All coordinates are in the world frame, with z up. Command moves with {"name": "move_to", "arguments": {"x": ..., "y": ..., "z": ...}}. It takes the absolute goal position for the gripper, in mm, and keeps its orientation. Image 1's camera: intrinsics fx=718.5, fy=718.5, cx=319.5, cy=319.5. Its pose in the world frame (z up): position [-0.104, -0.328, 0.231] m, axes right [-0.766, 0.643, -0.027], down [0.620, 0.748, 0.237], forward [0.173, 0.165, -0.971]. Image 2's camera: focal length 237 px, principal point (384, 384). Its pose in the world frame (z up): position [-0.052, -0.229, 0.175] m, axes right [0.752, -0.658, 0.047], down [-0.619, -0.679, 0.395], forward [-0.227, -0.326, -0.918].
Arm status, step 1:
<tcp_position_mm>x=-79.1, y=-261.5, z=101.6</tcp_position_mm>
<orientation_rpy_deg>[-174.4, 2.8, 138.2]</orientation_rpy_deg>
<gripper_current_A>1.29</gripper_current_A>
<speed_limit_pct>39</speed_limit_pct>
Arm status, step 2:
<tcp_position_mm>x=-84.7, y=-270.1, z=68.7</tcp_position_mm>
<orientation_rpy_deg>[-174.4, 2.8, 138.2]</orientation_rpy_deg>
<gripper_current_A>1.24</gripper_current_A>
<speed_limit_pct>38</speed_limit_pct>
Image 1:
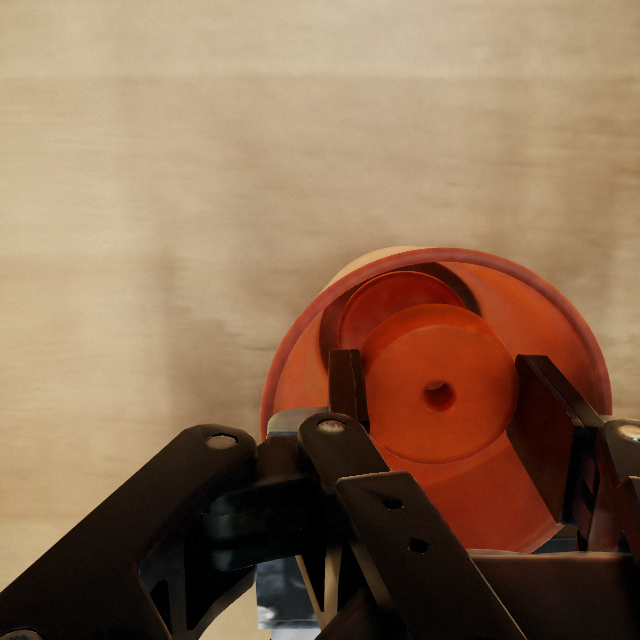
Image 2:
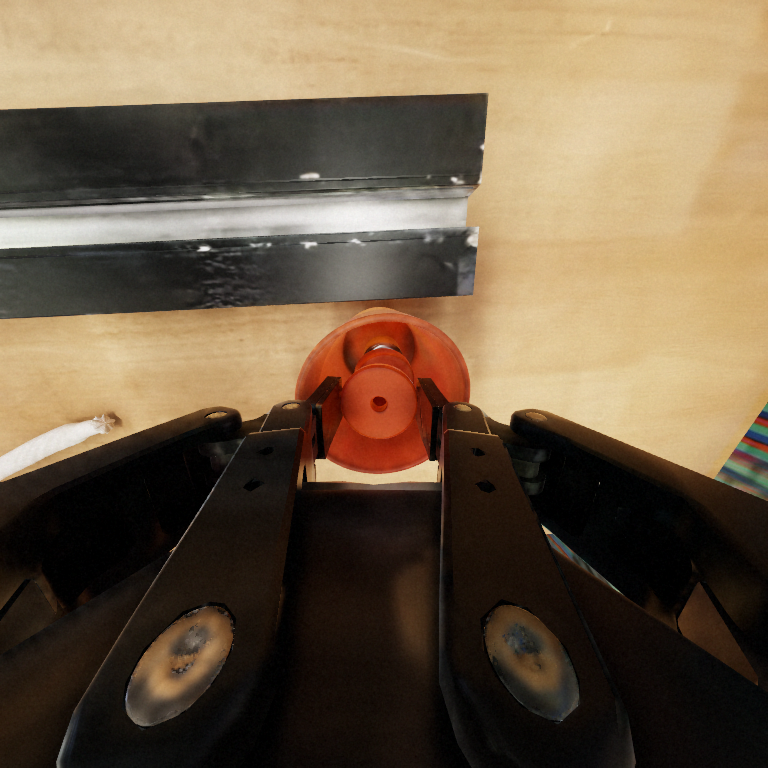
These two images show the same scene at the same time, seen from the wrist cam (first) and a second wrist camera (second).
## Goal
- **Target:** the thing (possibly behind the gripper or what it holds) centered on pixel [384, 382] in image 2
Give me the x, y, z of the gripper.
x=-84.7, y=-270.1, z=68.7
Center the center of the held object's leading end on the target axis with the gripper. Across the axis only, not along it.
{"name": "move_to", "arguments": {"x": -83.1, "y": -274.1, "z": 68.7}}
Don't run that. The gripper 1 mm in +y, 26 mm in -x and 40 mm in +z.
{"name": "move_to", "arguments": {"x": -110.7, "y": -269.1, "z": 108.7}}
